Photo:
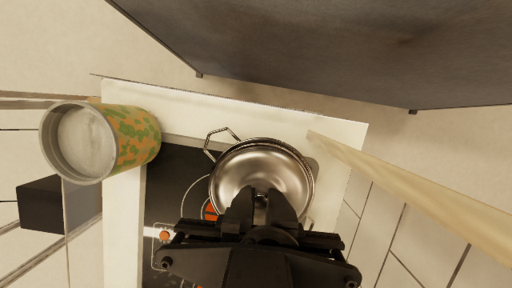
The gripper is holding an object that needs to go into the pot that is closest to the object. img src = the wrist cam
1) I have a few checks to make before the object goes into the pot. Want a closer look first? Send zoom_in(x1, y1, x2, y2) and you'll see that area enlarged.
zoom_in(170, 78, 380, 288)
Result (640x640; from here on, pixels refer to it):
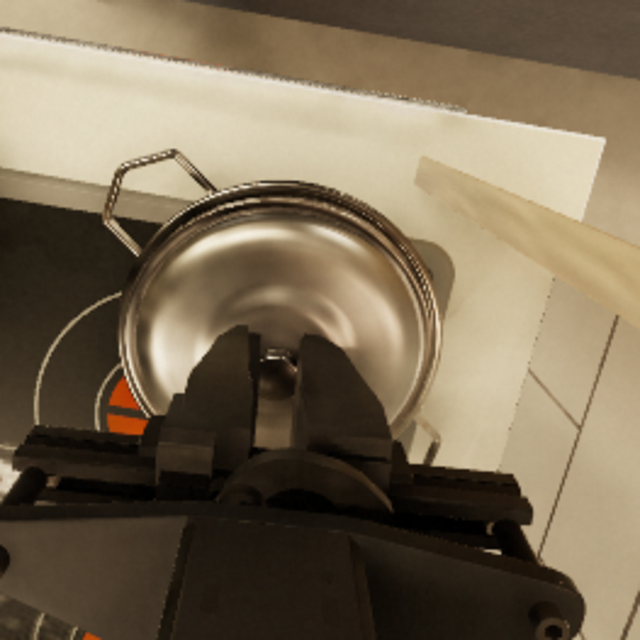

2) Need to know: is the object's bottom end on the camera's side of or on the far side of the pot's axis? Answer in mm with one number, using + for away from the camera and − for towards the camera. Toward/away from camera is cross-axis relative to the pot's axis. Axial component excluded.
-2

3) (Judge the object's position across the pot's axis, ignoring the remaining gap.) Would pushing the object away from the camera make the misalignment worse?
No

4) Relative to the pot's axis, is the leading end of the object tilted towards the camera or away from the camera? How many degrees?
Towards, 3 deg

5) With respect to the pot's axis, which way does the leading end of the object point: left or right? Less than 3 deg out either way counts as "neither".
neither

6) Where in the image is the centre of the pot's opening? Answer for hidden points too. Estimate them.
[278, 342]

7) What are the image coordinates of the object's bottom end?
[276, 344]

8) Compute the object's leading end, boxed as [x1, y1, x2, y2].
[125, 195, 431, 472]

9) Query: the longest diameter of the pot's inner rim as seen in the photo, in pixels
304 px

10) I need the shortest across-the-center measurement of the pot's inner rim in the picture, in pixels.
280 px

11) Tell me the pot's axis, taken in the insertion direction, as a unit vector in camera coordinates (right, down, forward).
[0.02, -0.20, 0.98]

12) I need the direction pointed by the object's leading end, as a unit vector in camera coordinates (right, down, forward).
[0.04, -0.26, 0.96]

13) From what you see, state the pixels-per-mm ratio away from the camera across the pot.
3.0

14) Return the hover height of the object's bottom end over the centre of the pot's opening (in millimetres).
5 mm

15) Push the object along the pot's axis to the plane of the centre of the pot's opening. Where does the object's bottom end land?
[276, 337]

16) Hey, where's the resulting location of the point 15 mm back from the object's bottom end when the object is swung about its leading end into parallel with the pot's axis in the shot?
[276, 370]
